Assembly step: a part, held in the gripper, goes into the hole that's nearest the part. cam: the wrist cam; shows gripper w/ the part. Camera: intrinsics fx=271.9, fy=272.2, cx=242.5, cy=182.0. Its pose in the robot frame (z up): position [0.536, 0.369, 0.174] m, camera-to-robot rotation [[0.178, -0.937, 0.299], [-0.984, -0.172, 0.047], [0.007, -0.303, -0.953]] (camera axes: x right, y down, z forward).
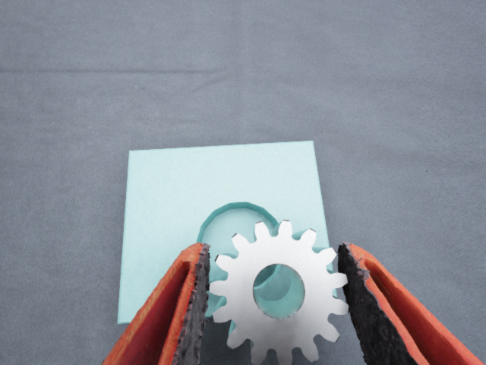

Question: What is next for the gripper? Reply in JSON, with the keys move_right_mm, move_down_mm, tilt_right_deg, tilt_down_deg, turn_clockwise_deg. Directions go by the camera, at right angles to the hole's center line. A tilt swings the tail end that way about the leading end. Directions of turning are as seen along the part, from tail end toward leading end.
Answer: {"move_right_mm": -12.1, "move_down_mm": -15.4, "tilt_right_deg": 1, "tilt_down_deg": -4, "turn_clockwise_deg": 0}

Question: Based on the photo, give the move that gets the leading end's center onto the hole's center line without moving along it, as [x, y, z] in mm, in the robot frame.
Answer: [13.0, 14.6, 0.0]

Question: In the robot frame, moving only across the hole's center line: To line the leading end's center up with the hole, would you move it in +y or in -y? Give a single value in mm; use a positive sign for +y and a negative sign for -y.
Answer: 14.6

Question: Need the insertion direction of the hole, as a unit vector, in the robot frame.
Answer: [0.00, 0.00, -1.00]

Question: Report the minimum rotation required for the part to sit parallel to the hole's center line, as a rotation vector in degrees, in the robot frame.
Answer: [1, 4, 0]
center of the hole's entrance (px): (240, 244)
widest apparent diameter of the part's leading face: 115 px
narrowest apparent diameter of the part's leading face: 108 px
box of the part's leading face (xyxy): [217, 226, 325, 340]
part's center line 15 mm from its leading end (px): (275, 285)
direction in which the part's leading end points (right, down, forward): [0.02, 0.23, 0.97]

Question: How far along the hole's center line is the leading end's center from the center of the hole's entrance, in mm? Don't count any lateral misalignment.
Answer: Unclear from nearly end-on: probably 15 to 30 mm. A side view would settle it.
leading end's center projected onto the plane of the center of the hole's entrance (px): (266, 278)
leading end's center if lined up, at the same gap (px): (240, 240)
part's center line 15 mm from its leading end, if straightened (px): (276, 282)
